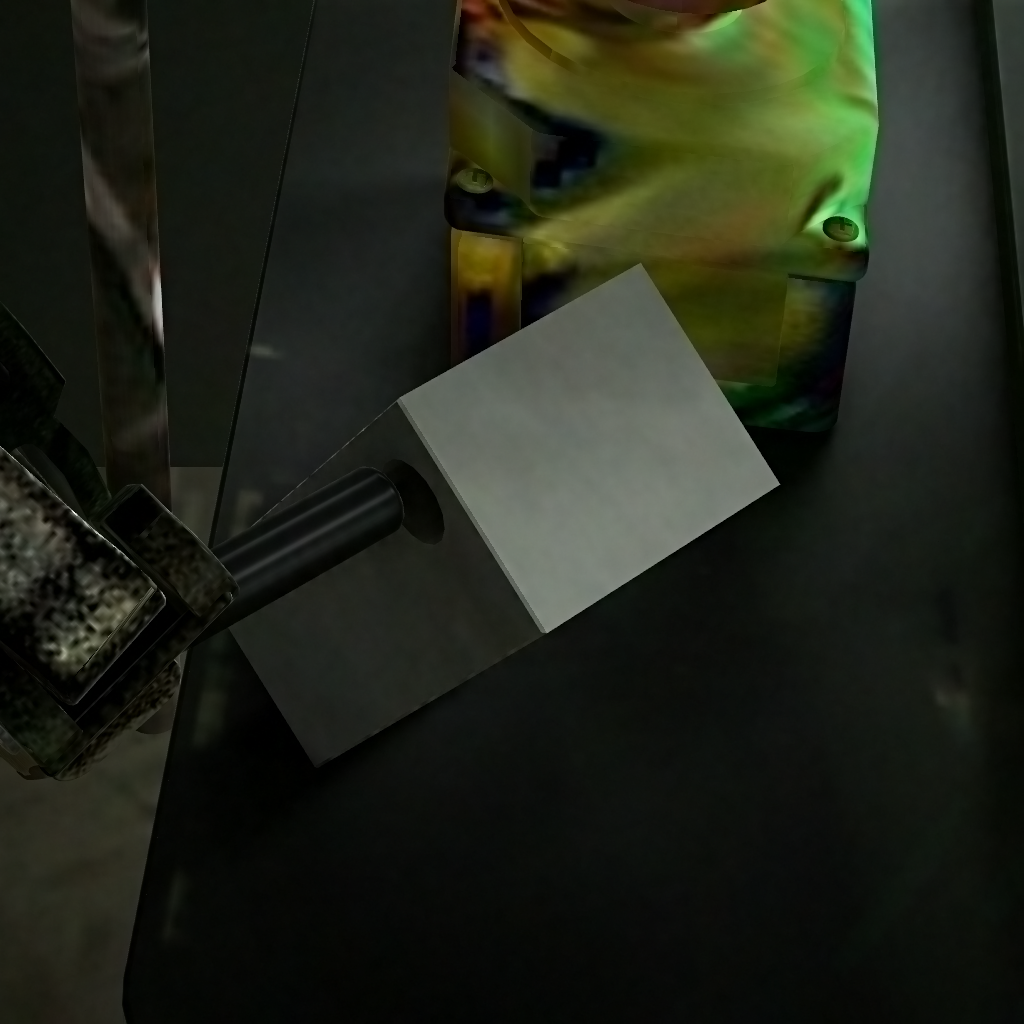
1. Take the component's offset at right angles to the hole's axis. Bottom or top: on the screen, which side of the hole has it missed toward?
top
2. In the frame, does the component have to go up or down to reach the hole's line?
It has to go down in the frame.
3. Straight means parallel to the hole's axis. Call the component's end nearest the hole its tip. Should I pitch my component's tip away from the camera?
No.
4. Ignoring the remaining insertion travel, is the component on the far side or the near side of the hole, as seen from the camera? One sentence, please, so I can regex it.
It is on the near side.
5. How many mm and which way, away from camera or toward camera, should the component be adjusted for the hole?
1 mm away from the camera.
